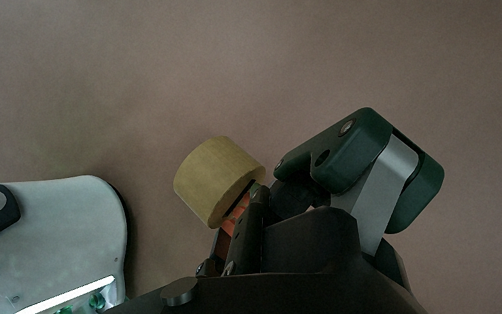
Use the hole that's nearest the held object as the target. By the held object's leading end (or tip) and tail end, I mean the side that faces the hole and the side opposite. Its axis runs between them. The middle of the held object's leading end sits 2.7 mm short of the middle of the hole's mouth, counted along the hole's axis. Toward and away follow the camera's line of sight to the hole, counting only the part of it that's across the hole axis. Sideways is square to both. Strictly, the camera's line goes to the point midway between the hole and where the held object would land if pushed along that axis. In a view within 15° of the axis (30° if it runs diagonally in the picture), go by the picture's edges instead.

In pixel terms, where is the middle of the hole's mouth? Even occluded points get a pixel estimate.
(239, 198)
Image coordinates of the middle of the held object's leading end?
(235, 208)
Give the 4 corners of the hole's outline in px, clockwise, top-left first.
(251, 178), (256, 179), (227, 216), (221, 217)
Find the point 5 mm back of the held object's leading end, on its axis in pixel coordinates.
(240, 213)
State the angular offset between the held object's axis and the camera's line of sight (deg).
74.3°
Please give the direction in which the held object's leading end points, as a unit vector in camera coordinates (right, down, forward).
[-0.72, -0.59, 0.36]
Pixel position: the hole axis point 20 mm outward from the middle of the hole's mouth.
(260, 218)
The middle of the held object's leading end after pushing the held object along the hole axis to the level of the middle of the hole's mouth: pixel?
(232, 205)
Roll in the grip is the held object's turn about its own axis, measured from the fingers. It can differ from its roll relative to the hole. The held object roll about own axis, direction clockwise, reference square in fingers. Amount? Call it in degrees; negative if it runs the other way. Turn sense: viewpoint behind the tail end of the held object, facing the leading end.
0.7
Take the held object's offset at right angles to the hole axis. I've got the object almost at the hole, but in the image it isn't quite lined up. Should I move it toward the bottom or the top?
top
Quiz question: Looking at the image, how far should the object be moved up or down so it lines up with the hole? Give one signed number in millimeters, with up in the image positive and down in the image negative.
+6.4 mm
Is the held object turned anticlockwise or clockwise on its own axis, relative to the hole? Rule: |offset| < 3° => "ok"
ok
